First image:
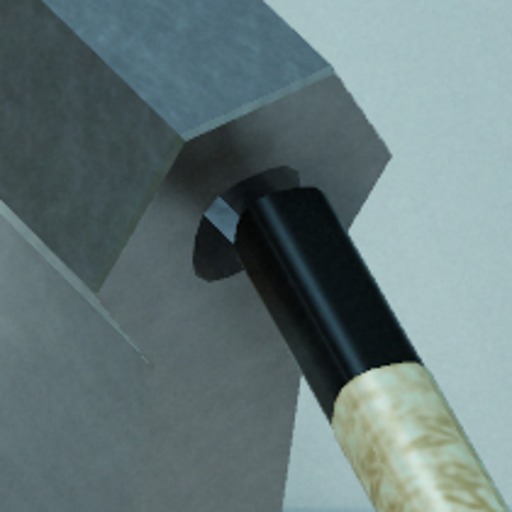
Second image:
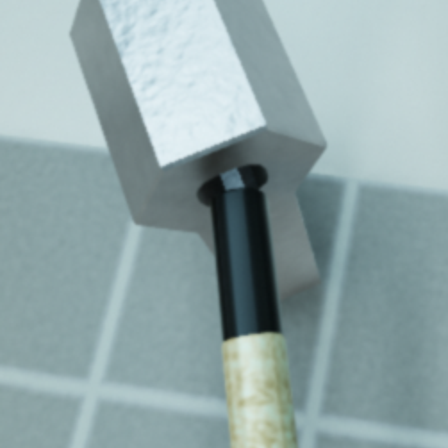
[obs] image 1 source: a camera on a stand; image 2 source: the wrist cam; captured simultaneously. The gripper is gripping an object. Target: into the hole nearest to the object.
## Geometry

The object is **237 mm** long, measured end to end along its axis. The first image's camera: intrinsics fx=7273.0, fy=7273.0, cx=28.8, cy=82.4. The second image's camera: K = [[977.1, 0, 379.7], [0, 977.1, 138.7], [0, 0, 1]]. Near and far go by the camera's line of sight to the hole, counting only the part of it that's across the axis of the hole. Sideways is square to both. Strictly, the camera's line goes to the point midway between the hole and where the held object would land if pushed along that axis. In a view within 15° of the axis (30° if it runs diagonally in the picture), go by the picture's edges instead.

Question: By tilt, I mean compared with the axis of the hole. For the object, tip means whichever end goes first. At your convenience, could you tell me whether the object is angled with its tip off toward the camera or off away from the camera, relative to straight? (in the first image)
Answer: Away

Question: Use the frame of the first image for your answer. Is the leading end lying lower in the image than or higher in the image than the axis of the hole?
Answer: higher

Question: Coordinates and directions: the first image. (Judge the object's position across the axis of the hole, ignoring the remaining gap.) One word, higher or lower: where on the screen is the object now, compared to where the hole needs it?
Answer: higher

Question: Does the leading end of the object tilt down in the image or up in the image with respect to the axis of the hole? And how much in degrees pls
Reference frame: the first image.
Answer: up, 12.6°

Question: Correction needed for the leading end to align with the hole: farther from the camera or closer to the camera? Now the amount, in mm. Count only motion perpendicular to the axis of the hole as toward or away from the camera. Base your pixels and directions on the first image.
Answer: farther, 2 mm

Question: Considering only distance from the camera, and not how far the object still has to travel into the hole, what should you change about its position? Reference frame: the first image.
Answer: Move it farther from the camera
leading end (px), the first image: (277, 218)
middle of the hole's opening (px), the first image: (246, 223)
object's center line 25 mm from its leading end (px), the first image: (415, 462)
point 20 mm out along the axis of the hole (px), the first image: (416, 390)
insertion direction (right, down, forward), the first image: [-0.59, -0.58, 0.57]
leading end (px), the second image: (238, 196)
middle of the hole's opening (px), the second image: (233, 185)
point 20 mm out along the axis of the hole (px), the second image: (287, 322)
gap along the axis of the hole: 3 mm
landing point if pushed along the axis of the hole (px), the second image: (231, 177)
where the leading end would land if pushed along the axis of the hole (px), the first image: (253, 194)

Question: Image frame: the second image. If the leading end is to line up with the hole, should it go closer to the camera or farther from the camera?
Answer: farther

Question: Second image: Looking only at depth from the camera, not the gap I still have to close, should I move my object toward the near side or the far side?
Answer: Toward the far side.
